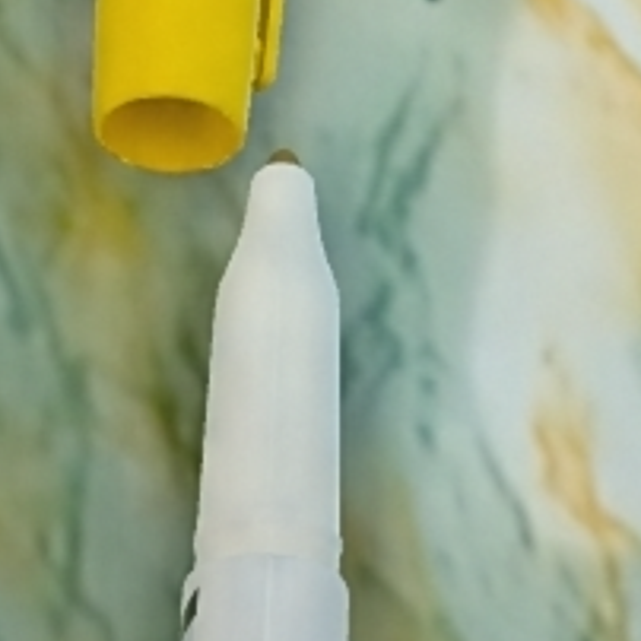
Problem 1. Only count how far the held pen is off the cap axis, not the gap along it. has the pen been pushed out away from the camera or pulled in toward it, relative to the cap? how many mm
pulled in toward the camera, 2.5 mm
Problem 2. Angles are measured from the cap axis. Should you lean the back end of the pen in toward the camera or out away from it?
away
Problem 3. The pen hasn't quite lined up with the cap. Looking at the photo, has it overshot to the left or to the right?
It has overshot to the right.
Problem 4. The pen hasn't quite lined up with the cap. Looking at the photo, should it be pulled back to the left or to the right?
It should be pulled back to the left.
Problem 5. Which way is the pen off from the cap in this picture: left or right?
right
